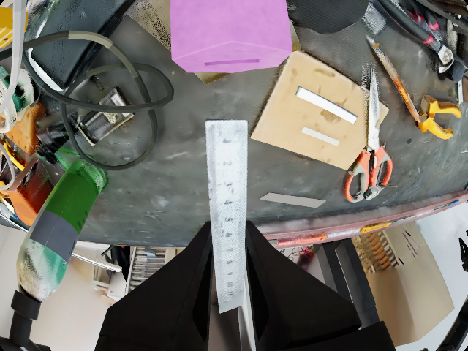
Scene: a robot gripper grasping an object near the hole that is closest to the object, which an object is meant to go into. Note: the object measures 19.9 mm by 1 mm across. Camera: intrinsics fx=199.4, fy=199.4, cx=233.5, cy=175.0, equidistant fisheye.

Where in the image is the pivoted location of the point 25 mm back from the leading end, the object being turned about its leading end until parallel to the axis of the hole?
(231, 171)
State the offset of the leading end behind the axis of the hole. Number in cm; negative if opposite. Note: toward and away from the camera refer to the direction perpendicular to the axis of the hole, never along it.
0.0
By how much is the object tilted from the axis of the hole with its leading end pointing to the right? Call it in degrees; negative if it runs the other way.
3.6
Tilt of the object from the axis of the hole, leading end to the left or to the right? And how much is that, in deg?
3.6° right
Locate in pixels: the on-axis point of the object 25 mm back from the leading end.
(227, 171)
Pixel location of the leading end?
(227, 118)
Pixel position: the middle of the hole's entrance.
(232, 61)
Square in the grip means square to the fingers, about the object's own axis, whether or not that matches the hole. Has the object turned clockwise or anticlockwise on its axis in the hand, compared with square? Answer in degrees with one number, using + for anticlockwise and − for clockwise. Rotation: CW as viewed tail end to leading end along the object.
-14.4
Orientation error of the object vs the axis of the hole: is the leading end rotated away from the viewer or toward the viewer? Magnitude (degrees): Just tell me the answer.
0.4° away
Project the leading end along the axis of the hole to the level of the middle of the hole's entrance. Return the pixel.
(223, 62)
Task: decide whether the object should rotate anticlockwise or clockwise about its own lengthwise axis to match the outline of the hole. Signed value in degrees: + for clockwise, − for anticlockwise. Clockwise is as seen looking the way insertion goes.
-16.0
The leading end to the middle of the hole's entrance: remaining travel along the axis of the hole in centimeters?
2.6 cm
